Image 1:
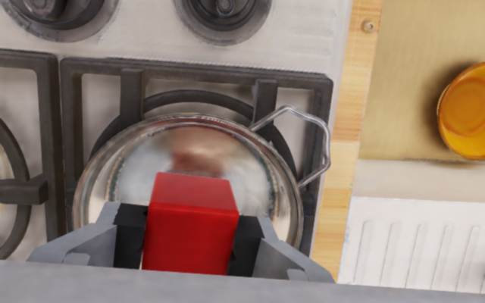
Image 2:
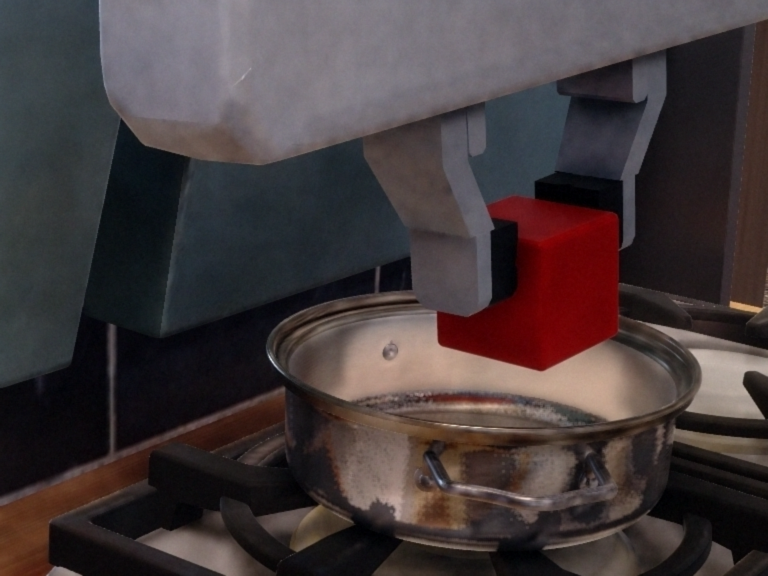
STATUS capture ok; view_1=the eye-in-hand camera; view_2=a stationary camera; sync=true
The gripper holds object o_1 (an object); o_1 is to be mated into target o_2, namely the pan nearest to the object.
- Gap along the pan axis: 5 mm
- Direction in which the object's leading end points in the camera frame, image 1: [-0.14, -0.32, 0.94]
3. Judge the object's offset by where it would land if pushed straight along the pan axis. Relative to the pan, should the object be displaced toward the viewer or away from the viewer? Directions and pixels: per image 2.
Away from the viewer
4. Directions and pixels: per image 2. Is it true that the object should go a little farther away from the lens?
Yes
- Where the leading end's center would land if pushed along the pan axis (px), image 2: [526, 361]
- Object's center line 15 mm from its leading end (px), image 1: [189, 226]
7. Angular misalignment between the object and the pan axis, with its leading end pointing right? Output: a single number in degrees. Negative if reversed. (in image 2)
5
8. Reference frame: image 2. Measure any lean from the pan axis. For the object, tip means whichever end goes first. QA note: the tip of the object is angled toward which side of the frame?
Right
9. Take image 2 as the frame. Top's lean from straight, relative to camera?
2° toward the camera.
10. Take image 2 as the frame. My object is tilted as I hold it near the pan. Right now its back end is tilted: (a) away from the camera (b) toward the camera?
b
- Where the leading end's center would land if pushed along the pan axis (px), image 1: [189, 203]
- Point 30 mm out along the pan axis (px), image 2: [492, 223]
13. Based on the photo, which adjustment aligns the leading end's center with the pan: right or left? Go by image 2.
Left
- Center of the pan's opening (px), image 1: [190, 227]
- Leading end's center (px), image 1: [188, 207]
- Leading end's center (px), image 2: [528, 341]
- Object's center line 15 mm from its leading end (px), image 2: [527, 277]
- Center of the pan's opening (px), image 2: [483, 351]
